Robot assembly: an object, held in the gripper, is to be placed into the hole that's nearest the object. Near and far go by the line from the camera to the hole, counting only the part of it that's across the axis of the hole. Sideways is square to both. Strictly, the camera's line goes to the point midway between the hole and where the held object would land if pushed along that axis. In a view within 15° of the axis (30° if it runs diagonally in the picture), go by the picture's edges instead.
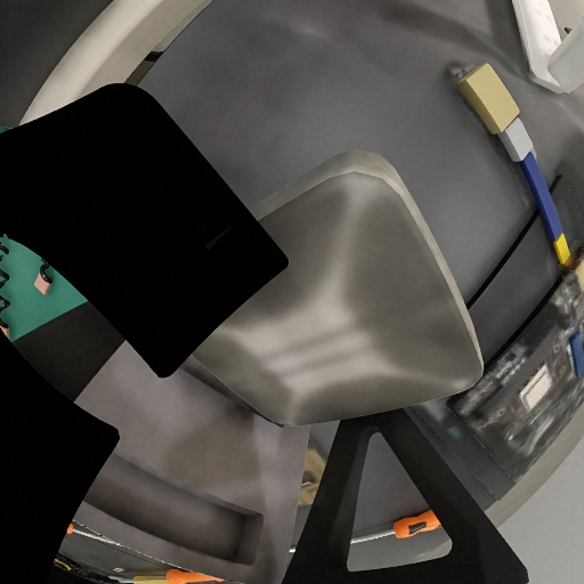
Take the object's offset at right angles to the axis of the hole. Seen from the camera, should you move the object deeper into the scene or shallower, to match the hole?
Deeper
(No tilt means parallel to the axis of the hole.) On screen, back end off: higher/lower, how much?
Lower, 14.9°
